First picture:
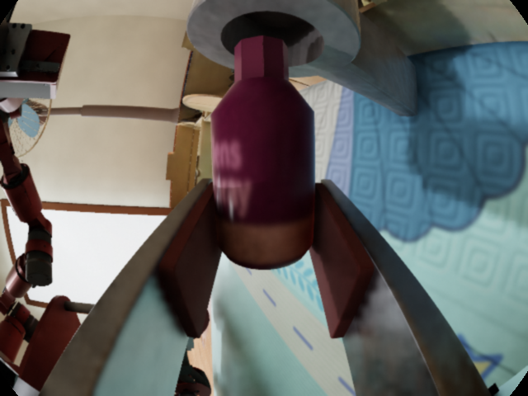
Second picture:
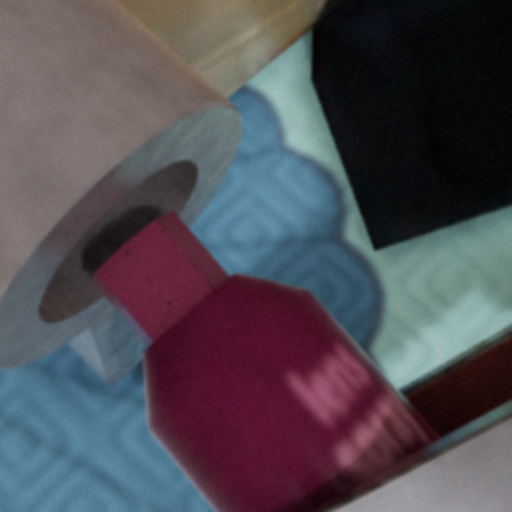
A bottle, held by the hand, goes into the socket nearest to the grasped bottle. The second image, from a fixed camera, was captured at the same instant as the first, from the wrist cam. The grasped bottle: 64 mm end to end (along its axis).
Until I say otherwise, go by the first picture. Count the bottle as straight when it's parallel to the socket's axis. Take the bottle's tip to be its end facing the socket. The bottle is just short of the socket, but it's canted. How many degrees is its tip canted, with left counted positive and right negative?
+8°
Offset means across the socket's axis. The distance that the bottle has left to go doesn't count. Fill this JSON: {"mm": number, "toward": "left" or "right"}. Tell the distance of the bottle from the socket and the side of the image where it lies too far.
{"mm": 3.2, "toward": "left"}
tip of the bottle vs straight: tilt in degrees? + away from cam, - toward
-7°
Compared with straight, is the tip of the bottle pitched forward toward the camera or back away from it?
The tip is pitched forward toward the camera.
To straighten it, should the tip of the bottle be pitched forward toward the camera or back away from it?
The tip should be pitched back away from the camera.
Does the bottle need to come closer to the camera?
No.
